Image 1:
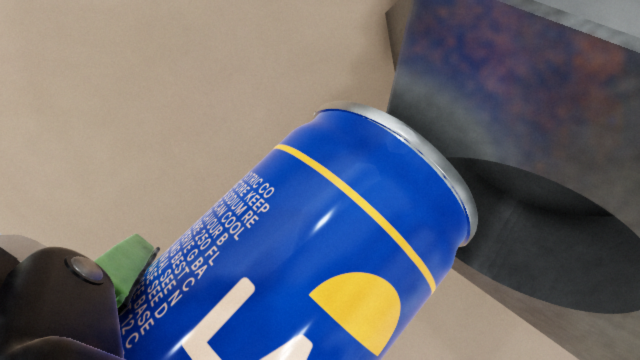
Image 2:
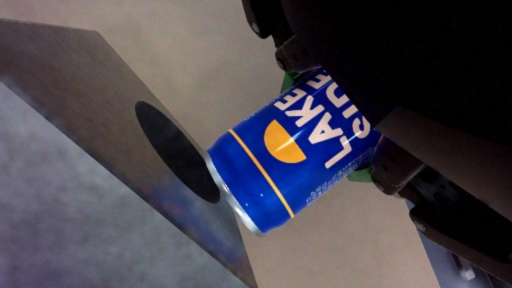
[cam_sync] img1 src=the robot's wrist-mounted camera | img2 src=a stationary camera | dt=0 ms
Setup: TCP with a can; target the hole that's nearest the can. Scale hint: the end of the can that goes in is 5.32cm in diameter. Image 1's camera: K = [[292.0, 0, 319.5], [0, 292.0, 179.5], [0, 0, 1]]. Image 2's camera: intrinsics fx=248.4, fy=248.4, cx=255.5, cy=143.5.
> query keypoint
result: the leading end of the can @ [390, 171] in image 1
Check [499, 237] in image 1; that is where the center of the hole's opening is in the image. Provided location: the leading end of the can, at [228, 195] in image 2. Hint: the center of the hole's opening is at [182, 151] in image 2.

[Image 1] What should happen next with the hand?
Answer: Tilt the can's back end 3.7° right and 5.2° toward the camera, pivoting on its leading end. Move the can 31.6 mm right and 3.6 mm away from the camera. Then slide it straight in.
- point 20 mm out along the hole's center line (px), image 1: [460, 303]
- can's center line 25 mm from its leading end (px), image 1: [330, 238]
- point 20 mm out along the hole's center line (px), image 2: [218, 125]
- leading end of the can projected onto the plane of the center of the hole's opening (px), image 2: [225, 198]
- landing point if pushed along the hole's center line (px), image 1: [394, 165]
